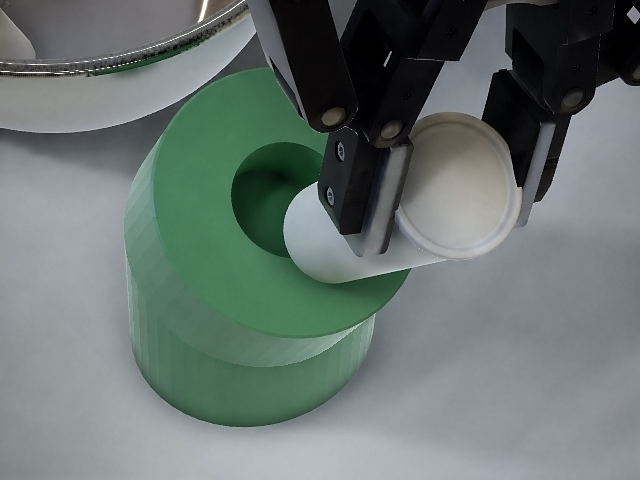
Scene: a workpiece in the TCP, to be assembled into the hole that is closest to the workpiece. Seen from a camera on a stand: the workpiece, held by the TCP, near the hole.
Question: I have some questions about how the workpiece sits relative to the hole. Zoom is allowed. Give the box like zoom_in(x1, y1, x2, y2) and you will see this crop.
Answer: zoom_in(160, 60, 520, 420)
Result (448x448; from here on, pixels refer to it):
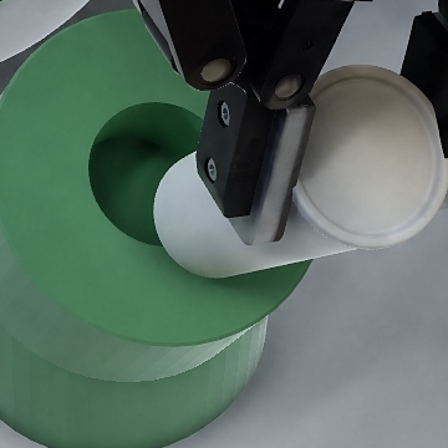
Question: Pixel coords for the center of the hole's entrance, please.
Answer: [161, 173]
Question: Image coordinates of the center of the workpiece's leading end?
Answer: [211, 215]
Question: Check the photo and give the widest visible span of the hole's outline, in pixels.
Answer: 151
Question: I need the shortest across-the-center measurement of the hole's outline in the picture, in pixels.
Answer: 137
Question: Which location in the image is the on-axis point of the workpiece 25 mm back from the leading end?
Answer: [257, 197]
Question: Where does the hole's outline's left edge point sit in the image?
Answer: [88, 167]
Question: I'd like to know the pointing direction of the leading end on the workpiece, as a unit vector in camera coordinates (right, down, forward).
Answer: [-0.39, 0.15, 0.91]
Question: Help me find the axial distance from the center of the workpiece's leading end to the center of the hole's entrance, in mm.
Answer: 3.4
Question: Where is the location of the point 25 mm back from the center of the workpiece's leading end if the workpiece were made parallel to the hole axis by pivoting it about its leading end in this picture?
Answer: [245, 182]
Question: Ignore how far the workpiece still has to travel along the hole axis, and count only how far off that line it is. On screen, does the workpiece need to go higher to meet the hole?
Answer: Yes
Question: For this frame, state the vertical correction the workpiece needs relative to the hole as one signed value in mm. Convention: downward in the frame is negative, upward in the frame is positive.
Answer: +9.7 mm
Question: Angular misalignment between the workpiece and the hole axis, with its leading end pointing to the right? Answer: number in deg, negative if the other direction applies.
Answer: -6
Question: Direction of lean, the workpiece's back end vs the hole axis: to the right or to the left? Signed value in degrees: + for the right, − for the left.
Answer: 6
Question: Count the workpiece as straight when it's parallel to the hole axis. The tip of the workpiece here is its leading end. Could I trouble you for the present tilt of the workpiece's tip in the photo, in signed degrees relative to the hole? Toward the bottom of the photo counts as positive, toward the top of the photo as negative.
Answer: -7°
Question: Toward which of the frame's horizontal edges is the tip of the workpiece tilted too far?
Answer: Toward the top edge
